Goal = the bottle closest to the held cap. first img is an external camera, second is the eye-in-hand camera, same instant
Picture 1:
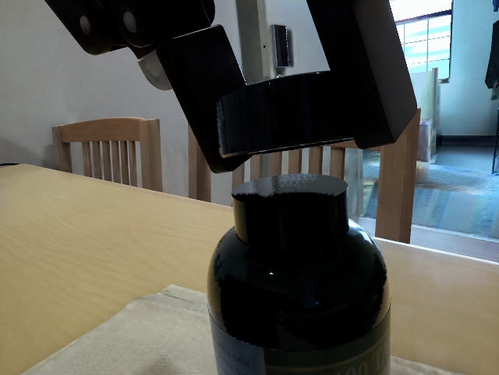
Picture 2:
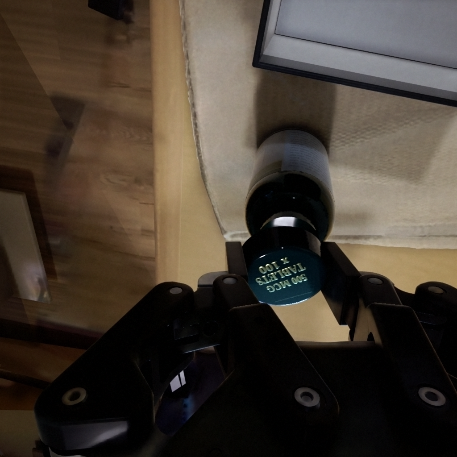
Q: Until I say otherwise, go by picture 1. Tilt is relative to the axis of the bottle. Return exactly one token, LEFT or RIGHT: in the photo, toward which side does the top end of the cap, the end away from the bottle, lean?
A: LEFT
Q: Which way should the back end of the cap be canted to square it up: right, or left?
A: It should be canted right.
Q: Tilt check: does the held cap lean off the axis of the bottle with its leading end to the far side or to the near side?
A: near side
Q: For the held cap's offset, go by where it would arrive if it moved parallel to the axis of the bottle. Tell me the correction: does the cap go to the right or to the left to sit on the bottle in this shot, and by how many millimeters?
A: To the left, 3.2 millimeters
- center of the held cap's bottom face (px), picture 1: (297, 147)
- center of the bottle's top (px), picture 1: (288, 187)
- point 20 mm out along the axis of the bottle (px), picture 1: (282, 110)
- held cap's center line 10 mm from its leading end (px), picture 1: (292, 108)
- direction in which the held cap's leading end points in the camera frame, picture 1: [0.14, 0.99, 0.07]
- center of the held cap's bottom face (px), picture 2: (280, 257)
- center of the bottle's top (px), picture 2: (287, 243)
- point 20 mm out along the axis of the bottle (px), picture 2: (286, 269)
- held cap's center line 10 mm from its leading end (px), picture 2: (282, 272)
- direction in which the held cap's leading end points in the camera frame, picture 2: [0.01, -0.65, 0.76]
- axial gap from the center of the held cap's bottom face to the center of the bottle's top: 10.3 mm
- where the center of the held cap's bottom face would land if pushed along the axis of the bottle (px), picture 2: (281, 244)
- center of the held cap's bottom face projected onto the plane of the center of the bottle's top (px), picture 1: (300, 186)
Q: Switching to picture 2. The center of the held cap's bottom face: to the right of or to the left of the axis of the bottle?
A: left
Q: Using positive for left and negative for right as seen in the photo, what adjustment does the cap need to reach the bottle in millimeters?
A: -3.1 mm
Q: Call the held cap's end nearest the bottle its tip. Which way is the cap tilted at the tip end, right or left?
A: Left
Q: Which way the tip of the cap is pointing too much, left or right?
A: It points too much to the left.
